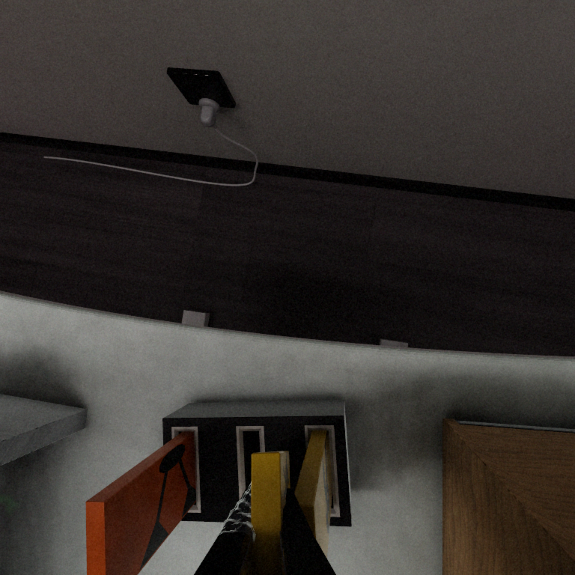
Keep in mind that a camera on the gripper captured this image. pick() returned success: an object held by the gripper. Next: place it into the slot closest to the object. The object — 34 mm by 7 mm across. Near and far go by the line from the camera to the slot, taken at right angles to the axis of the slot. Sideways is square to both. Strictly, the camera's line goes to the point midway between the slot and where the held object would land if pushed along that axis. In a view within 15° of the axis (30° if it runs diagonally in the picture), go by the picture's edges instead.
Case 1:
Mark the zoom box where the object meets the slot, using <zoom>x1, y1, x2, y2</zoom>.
<zoom>150, 325, 400, 575</zoom>
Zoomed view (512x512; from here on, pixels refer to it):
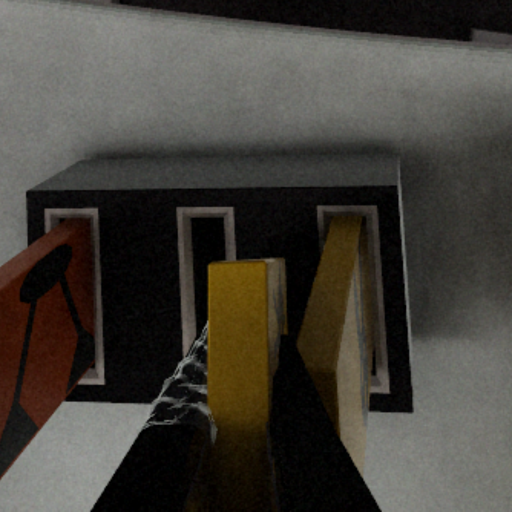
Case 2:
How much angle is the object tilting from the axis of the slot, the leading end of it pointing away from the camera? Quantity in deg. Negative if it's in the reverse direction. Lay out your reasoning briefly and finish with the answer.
If it were straight, the object would be seen about 27° from end-on
It's seen about 6° from end-on
Its rear end leans 27 - 6 = 21° toward the camera, so its leading end points away from the camera
Answer: 21
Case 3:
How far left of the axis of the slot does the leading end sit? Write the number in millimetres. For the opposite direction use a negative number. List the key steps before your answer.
Leading end at (272, 342), slot at (209, 296)
Gap along the axis ≈ 7.5 mm
Pushed straight in, it lands at (277, 326)
Its miss has a component of 75.1 px right
Scale that way ≈ 4.34 px/mm
Offset = 75.1 / 4.34 = 17.3 mm
Answer: -17.3
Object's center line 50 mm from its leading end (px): (259, 375)
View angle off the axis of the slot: 27°
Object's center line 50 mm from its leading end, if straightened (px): (215, 500)
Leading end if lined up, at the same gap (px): (200, 310)
